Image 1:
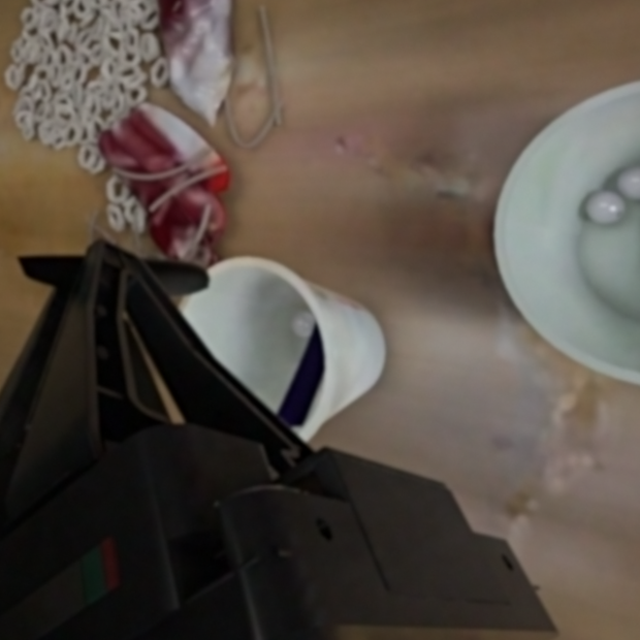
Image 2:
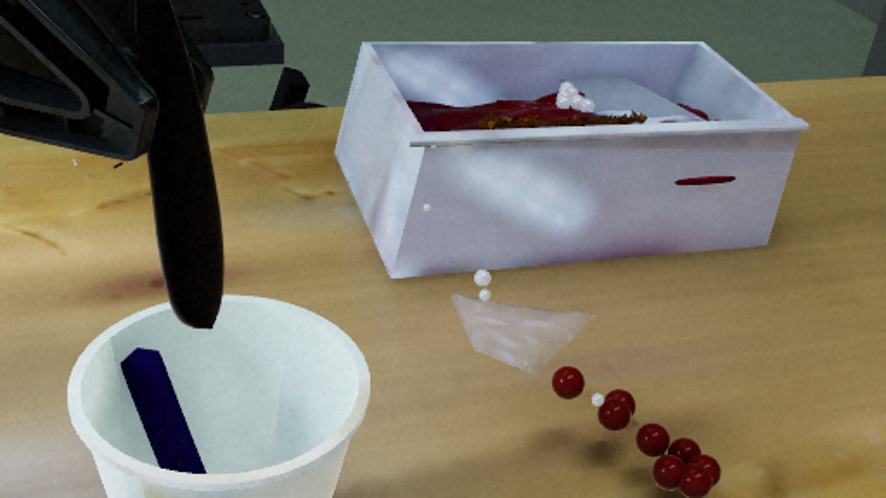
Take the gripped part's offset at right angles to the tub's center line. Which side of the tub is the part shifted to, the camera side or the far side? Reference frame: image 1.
The camera side, 13.1 mm.
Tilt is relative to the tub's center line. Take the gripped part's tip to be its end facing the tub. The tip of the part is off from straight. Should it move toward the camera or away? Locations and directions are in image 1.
toward
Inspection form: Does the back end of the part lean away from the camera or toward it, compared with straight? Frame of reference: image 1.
The back end leans 6° toward the camera.
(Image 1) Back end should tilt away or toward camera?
away
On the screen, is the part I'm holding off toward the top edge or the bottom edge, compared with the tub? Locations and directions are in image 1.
top
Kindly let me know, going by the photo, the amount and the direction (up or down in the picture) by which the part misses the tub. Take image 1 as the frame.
Up, 26.0 mm
